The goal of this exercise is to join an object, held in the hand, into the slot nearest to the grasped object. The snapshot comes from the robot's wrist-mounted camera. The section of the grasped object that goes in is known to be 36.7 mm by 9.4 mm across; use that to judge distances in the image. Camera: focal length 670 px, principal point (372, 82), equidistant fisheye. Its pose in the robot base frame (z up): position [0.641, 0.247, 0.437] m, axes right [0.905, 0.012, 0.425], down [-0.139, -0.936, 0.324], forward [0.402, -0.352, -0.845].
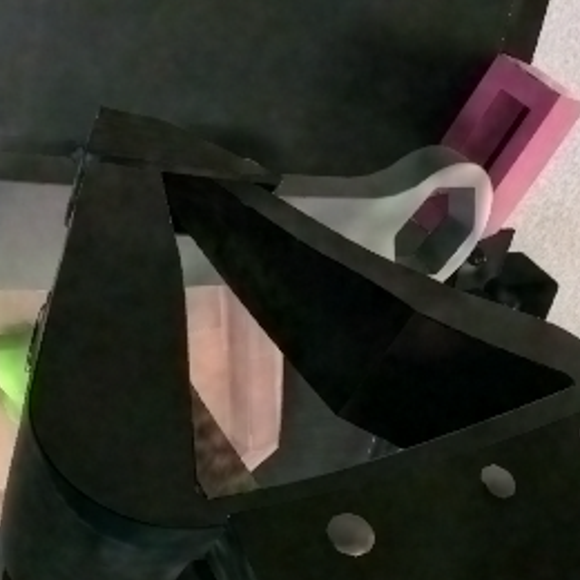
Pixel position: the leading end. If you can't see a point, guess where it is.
(470, 221)
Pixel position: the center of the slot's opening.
(477, 155)
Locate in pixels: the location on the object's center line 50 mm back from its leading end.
(319, 225)
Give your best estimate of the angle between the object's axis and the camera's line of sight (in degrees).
37°
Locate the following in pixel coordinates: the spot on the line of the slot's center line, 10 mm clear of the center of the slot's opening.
(464, 156)
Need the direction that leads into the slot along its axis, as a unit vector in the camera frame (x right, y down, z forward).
[0.46, 0.08, 0.88]
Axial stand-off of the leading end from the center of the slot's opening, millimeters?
11.7 mm
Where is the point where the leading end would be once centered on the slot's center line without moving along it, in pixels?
(462, 156)
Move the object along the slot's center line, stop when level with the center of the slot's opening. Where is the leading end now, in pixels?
(485, 216)
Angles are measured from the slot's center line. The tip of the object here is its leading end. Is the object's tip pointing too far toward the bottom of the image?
Yes
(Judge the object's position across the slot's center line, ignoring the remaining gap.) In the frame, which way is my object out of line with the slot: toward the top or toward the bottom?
bottom
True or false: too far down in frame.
True
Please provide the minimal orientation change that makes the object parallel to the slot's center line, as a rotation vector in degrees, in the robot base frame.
[6, 17, -4]
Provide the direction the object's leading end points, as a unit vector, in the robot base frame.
[0.90, -0.36, -0.24]
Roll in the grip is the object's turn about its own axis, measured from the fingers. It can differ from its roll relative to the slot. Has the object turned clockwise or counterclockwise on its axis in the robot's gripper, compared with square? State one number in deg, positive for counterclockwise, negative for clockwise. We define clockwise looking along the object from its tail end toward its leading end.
10
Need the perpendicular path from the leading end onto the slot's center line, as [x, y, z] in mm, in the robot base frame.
[1.5, 14.5, -8.3]
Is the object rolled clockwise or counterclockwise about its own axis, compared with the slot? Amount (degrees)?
counterclockwise, 10°
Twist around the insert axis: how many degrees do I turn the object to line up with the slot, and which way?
10°, clockwise
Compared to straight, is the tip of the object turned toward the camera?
Yes
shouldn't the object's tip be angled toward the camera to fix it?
no
